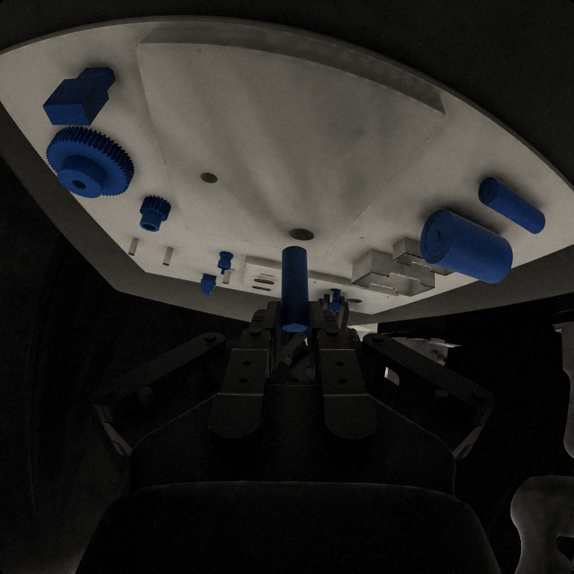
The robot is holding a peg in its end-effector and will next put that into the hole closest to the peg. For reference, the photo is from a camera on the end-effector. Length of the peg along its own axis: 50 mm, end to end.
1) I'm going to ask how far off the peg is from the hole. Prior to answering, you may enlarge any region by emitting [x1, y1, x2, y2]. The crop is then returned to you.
[210, 210, 350, 350]
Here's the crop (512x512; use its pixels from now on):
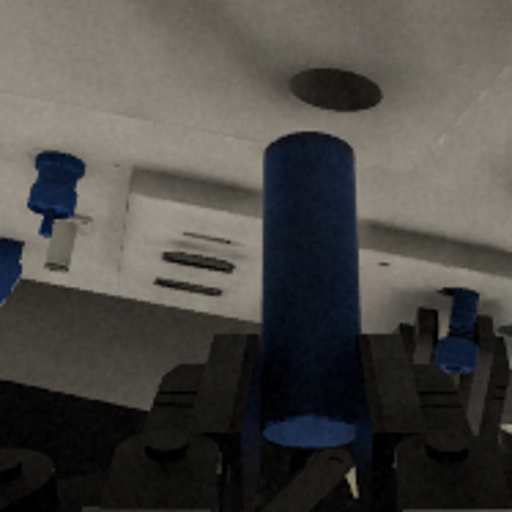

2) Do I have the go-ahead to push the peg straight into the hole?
Not yet. Swing the peg's tail end 7.6 degrees left and 10.4 degrees farther from the camera, pivoting on its leading end. Move the peg 3.0 mm right. Then push it straight in.
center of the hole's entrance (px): [335, 91]
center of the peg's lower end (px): [309, 154]
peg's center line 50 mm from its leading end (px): [310, 432]
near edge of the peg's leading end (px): [311, 129]
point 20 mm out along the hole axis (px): [320, 195]
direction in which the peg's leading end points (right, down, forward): [0.01, -0.91, 0.42]
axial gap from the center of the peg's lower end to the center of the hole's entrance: 12.8 mm
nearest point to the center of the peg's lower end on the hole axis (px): [325, 156]
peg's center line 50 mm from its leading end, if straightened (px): [266, 440]
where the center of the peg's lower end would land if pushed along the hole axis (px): [318, 89]
